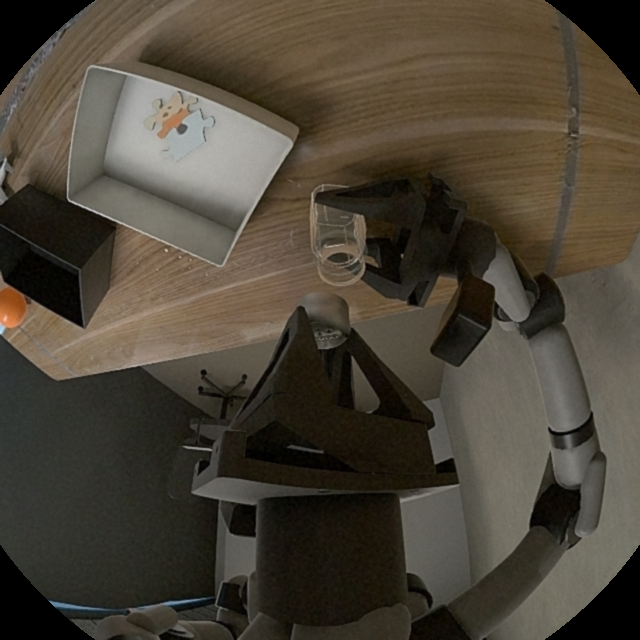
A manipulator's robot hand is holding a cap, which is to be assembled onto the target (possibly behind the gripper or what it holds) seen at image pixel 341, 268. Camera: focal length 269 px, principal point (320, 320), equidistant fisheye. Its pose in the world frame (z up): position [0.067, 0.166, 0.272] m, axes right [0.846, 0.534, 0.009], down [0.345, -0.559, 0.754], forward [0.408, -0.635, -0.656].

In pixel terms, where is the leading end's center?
(322, 309)
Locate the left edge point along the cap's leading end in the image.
(296, 310)
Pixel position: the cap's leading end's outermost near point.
(320, 291)
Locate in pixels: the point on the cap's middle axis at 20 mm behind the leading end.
(321, 336)
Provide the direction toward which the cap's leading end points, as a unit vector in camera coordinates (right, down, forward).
[0.04, -0.79, 0.62]
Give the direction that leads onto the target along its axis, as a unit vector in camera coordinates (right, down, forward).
[-0.01, -0.75, 0.66]
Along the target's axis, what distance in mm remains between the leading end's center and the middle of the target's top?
18.0 mm
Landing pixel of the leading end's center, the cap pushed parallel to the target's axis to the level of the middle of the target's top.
(322, 290)
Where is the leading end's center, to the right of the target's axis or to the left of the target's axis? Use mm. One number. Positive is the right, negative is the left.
-13.5
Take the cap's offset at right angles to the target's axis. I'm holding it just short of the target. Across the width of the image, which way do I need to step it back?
To the right.
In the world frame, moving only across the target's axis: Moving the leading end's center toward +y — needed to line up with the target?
yes
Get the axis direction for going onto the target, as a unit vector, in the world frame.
[0.00, 0.00, -1.00]
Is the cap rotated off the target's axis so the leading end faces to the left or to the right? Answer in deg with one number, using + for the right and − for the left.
3
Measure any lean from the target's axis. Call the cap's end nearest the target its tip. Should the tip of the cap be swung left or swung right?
It should be swung left.
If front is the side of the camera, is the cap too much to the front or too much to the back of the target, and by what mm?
Too much to the back, 17.8 mm.
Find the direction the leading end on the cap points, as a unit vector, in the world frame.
[0.01, 0.07, -1.00]
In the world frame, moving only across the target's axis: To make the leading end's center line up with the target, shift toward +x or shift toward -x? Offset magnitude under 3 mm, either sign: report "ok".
ok
